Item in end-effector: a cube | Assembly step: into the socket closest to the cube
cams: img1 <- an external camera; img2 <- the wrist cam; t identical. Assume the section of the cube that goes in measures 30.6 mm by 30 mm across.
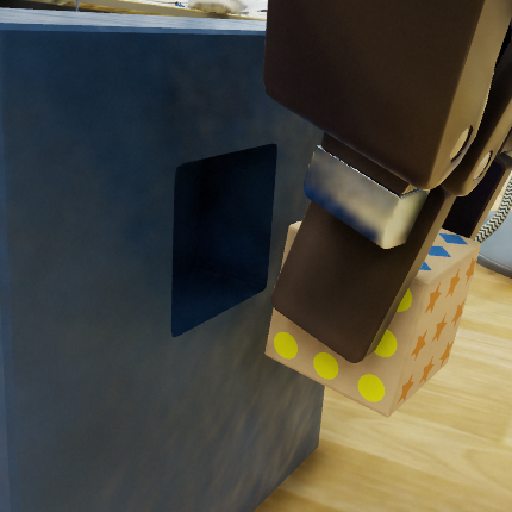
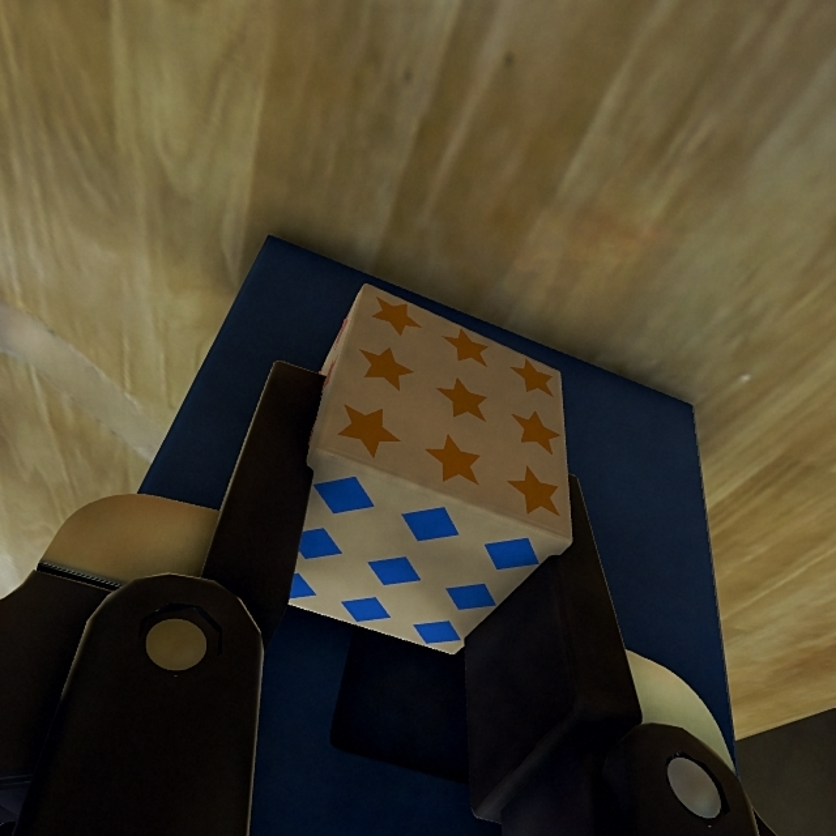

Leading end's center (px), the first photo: (312, 270)
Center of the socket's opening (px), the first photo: (227, 235)
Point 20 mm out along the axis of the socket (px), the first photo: (319, 259)
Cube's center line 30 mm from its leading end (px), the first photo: (436, 327)
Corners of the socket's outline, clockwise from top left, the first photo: (175, 164), (278, 142), (266, 288), (169, 341)
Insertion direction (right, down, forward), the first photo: [-0.91, -0.24, 0.35]
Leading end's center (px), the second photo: (366, 536)
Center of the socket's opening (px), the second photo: (455, 661)
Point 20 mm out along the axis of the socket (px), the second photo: (515, 616)
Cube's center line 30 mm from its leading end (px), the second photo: (462, 404)
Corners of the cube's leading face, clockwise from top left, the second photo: (292, 428), (462, 494), (451, 661), (239, 592)
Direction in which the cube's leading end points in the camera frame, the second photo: [-0.42, 0.63, 0.65]
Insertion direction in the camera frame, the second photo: [-0.35, 0.56, 0.75]
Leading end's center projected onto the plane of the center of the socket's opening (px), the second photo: (349, 561)
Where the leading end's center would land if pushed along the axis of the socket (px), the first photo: (276, 261)
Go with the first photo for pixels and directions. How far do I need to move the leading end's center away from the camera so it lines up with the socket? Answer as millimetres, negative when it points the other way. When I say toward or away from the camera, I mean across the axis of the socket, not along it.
-21.9
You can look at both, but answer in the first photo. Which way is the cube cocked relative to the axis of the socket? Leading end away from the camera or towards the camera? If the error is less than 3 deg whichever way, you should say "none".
none
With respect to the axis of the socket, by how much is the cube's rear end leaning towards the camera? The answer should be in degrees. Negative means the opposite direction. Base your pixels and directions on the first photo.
1
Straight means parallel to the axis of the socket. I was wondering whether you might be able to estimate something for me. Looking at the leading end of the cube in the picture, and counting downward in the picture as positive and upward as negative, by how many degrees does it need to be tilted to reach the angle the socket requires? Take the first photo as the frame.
+8°
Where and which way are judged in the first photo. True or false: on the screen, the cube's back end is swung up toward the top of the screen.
False
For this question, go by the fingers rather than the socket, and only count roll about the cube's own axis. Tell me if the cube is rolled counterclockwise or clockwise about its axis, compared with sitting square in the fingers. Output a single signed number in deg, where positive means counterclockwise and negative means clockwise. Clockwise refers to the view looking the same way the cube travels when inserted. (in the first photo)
0
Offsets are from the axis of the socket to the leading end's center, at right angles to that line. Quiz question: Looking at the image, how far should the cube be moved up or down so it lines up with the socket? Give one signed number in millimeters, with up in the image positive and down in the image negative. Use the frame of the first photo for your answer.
+2.5 mm
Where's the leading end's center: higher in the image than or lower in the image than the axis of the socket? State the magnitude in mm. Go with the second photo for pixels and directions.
Higher, 13.6 mm
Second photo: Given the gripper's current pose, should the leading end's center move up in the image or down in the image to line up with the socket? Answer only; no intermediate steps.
Down
